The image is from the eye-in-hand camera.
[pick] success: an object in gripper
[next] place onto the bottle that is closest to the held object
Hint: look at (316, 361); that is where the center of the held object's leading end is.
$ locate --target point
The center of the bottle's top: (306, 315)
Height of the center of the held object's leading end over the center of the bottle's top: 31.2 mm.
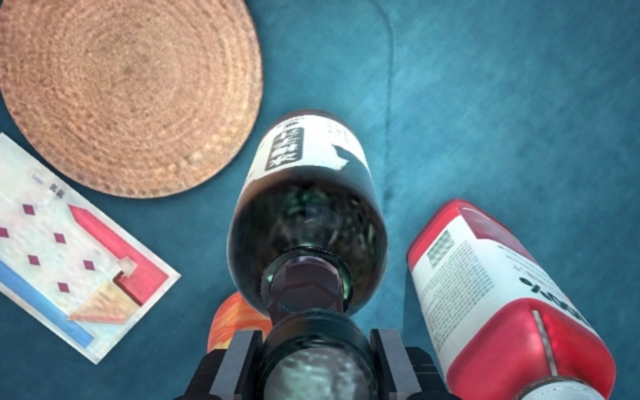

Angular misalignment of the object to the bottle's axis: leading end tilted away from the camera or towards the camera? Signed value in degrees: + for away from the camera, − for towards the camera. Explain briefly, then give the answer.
If it were straight, the object would be seen about 34° from end-on
It's seen about 25° from end-on
Its back end leans 34 - 25 = 9° towards the camera, so its leading end points away from the camera
Final answer: 9
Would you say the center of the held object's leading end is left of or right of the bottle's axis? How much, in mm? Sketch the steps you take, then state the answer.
Leading end at (316, 361), bottle at (306, 315)
Gap along the axis ≈ 31.2 mm
Pushed straight on, it lands at (315, 302)
Its miss has a component of 9.4 px right
Scale that way ≈ 3.21 px/mm
Offset = 9.4 / 3.21 = 2.9 mm
Final answer: 2.9 mm right
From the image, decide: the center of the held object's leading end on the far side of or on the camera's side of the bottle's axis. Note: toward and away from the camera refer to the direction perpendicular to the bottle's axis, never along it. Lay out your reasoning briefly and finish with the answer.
Leading end at (316, 361), bottle at (306, 315)
Gap along the axis ≈ 31.2 mm
Pushed straight on, it lands at (315, 302)
Its miss has a component of 12.7 px towards the camera
Scale that way ≈ 2.85 px/mm
Offset = 12.7 / 2.85 = 4.5 mm
Final answer: Camera's side
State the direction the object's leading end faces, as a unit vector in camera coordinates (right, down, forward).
[-0.01, -0.16, 0.99]
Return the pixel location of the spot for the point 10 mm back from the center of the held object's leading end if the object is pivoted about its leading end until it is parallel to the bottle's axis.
(316, 385)
